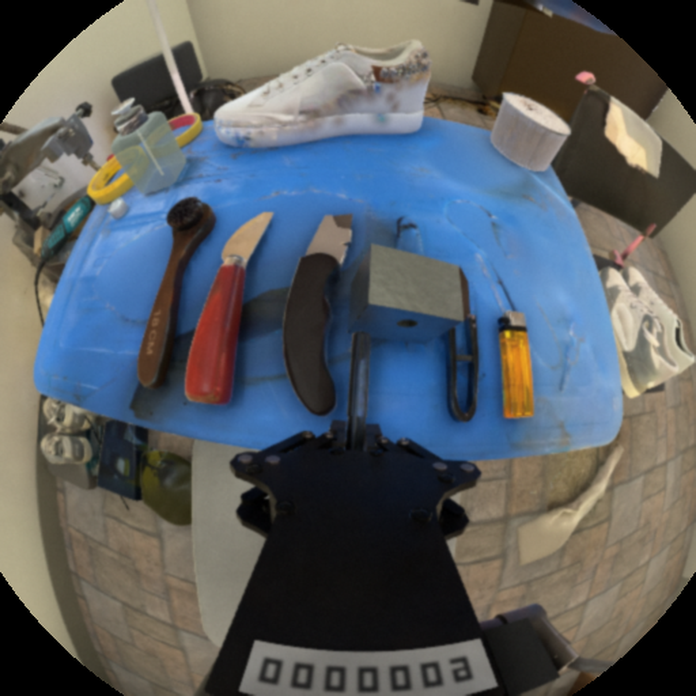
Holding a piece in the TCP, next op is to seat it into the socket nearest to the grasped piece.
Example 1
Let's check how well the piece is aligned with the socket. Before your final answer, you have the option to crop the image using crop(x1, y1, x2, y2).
crop(290, 260, 450, 420)
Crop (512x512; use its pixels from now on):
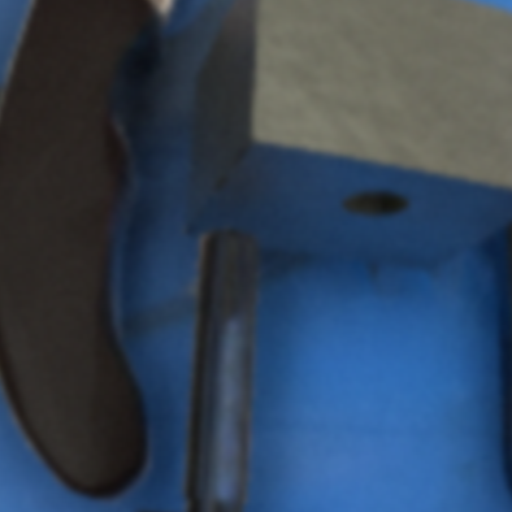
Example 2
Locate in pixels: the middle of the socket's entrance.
[375, 204]
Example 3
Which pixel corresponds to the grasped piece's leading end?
[230, 235]
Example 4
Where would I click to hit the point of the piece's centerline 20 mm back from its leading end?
[223, 339]
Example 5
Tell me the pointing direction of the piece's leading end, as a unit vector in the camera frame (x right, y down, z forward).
[0.08, -0.96, 0.28]
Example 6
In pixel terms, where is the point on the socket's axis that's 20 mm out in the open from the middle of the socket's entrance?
[374, 309]
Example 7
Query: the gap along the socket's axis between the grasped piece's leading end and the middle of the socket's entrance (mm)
5
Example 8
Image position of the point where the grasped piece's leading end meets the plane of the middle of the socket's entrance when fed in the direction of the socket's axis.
[232, 208]
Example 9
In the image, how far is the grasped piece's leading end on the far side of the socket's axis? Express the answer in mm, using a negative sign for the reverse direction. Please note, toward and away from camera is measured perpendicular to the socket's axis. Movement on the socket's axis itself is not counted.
5
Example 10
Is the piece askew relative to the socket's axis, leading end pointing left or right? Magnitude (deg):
0°
